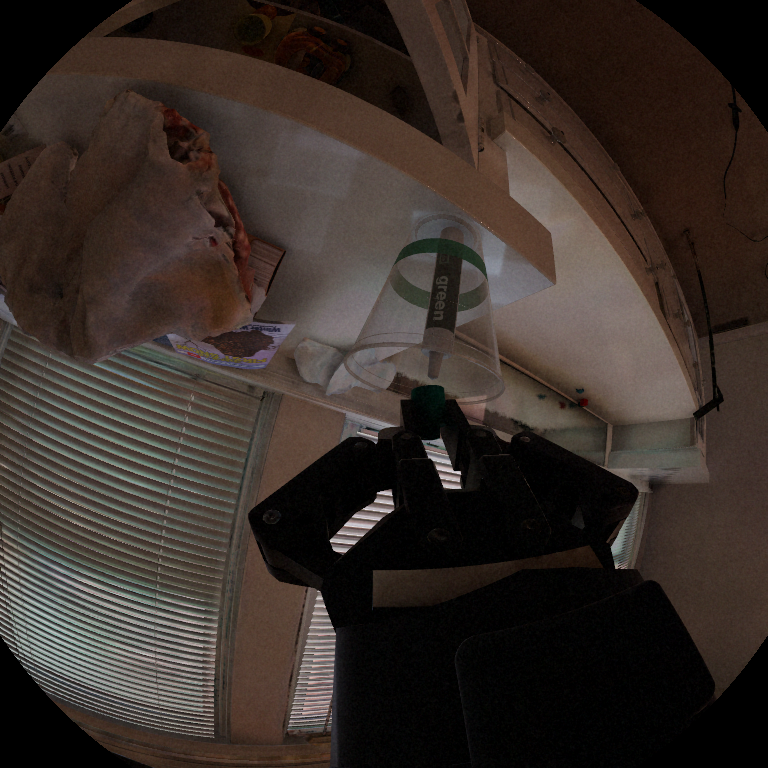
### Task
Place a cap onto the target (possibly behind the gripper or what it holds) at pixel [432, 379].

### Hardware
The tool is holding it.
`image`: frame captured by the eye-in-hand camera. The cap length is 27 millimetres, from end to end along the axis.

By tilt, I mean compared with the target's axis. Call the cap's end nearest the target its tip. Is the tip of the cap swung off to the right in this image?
No.

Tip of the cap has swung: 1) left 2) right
1

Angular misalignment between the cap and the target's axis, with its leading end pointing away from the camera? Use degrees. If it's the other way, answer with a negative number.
0.7
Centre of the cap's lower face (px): [427, 389]
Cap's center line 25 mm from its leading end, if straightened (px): [419, 434]
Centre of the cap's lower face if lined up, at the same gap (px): [430, 389]
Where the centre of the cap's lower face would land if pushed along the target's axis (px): [429, 378]
